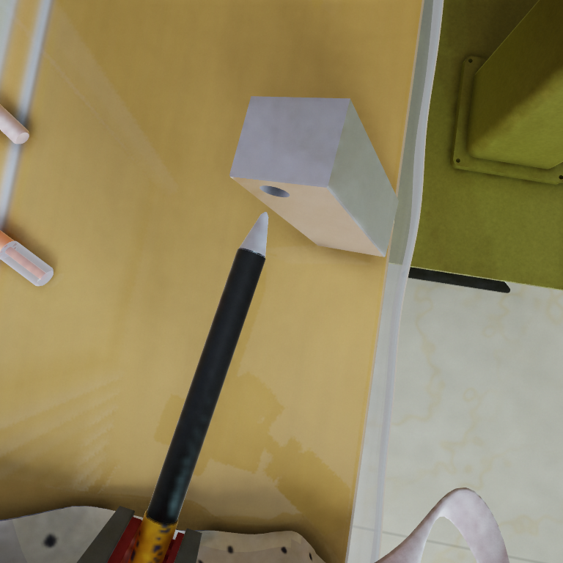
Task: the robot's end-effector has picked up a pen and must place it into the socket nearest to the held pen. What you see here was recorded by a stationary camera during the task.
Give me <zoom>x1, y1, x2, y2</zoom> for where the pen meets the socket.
<zoom>180, 180, 330, 330</zoom>
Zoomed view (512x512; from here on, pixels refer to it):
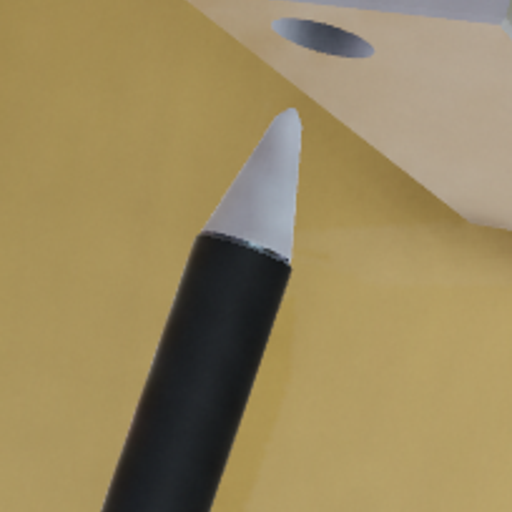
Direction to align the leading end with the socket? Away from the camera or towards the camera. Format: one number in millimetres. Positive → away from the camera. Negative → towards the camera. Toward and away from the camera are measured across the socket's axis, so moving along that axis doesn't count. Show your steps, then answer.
Leading end at (292, 109), socket at (323, 38)
Gap along the axis ≈ 7.8 mm
Pushed straight in, it lands at (314, 26)
Its miss has a component of 9.3 px towards the camera
Scale that way ≈ 2.98 px/mm
Offset = 9.3 / 2.98 = 3.1 mm
Final answer: +3.1
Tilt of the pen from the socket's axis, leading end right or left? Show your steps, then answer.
Leading end at (292, 109)
30 mm back along its center line: (185, 425)
If it were straight, that would be at (206, 432)
The difference has a component of 22.8 px left
At about 11.36 px/mm, that's 22.8 / 11.36 = 2.0 mm
Its back end leans asin(2.0 / 30) = 4° that way, so its leading end points right
Final answer: Right
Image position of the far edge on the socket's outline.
(319, 52)
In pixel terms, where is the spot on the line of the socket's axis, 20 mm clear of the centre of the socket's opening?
(268, 246)
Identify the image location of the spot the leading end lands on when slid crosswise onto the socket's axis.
(301, 119)
